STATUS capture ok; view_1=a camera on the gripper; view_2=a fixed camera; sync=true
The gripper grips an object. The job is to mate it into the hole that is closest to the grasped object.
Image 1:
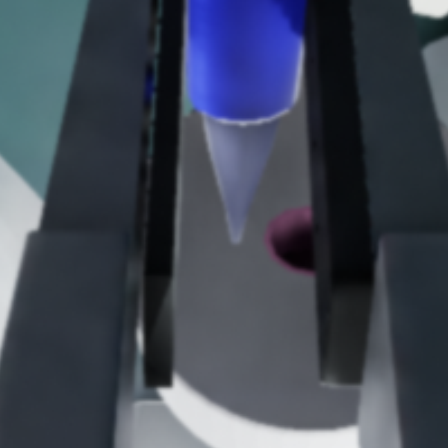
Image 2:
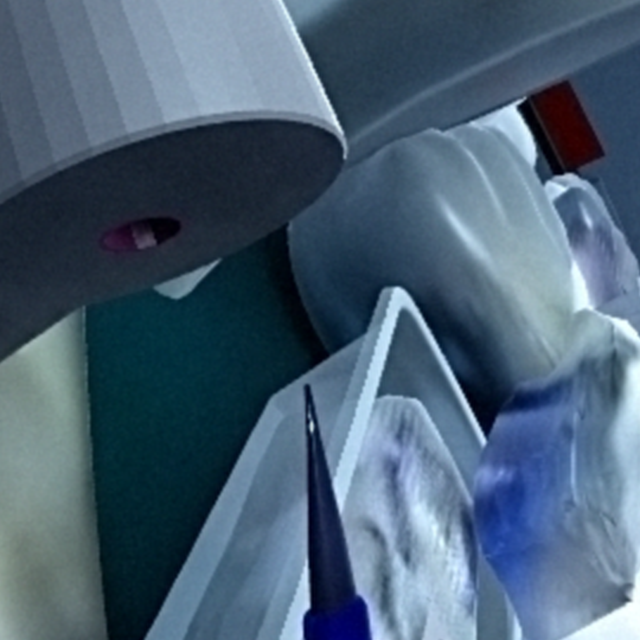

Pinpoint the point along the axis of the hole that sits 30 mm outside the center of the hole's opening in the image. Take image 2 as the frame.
(241, 500)
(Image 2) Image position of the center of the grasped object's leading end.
(306, 383)
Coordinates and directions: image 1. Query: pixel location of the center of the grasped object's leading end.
(235, 242)
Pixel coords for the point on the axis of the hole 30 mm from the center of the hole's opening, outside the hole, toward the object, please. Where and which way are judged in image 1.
(322, 152)
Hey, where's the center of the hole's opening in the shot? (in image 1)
(312, 241)
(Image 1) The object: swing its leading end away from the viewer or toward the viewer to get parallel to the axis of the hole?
away
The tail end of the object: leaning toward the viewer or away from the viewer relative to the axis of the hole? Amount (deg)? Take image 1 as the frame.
away, 15°
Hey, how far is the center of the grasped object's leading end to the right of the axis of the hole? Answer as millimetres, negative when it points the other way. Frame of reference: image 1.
-9.0
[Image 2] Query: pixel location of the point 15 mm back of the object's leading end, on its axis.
(323, 518)
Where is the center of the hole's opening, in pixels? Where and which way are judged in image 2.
(143, 234)
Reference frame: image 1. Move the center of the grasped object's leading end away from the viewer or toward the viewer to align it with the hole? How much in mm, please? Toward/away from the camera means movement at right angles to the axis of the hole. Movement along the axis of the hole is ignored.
away, 7.5 mm
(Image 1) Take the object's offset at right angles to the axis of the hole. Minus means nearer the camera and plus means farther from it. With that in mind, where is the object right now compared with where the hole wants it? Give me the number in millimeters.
-7.5 mm
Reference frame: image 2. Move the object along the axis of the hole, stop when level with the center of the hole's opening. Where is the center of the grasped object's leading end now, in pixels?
(240, 211)
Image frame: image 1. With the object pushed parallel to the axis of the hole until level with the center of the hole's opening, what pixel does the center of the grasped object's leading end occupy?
(236, 296)
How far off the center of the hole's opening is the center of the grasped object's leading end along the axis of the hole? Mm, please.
20.9 mm
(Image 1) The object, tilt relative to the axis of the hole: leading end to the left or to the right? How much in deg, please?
left, 1°
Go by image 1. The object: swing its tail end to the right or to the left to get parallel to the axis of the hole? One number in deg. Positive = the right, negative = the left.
-1
